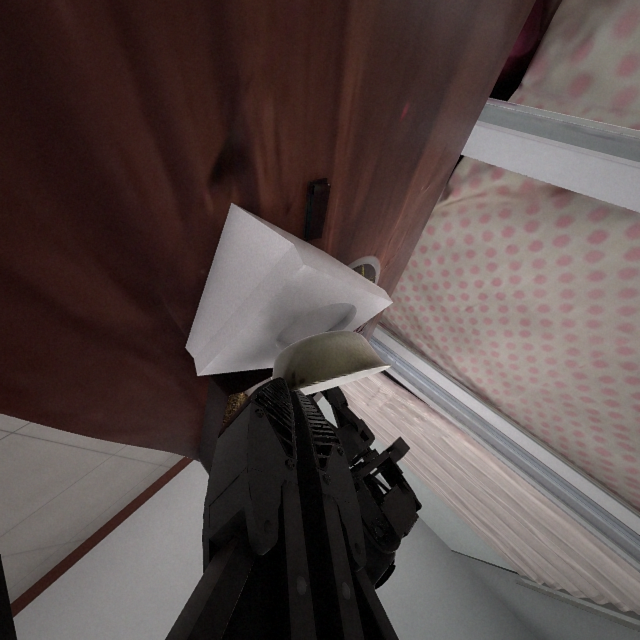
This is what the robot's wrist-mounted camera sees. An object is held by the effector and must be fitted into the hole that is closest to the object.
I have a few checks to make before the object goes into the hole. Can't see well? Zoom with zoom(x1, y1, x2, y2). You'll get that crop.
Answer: zoom(210, 230, 400, 420)
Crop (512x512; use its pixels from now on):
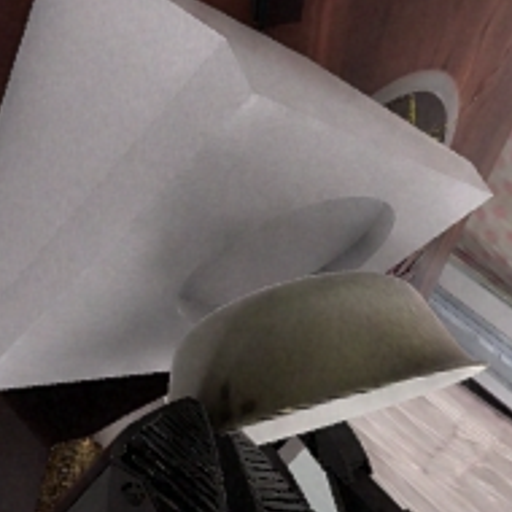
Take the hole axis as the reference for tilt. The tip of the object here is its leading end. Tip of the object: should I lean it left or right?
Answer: Left.
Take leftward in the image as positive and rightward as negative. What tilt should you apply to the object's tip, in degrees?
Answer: 9°
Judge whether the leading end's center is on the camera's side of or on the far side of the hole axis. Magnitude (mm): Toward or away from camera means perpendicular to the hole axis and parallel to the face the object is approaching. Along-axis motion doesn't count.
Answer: Can't tell exactly from this view: probably between 17.0 mm to the camera's side and 5.0 mm to the camera's side. A closer look or another angle would help.
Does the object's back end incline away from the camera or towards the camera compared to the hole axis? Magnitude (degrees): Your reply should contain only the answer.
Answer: Away, 4°
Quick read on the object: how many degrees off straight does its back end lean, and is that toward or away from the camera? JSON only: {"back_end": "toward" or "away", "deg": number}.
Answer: {"back_end": "away", "deg": 4}
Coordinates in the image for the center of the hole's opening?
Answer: [289, 267]
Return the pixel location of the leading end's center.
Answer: [288, 301]
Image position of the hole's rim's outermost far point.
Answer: [304, 301]
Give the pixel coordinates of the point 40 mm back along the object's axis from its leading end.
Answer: [320, 416]
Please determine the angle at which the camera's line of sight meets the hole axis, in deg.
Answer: 68°
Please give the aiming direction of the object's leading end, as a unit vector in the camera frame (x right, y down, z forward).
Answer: [-0.27, -0.90, 0.34]
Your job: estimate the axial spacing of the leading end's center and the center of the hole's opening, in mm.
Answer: 15.0 mm
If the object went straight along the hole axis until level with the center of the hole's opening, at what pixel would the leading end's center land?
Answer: [271, 264]
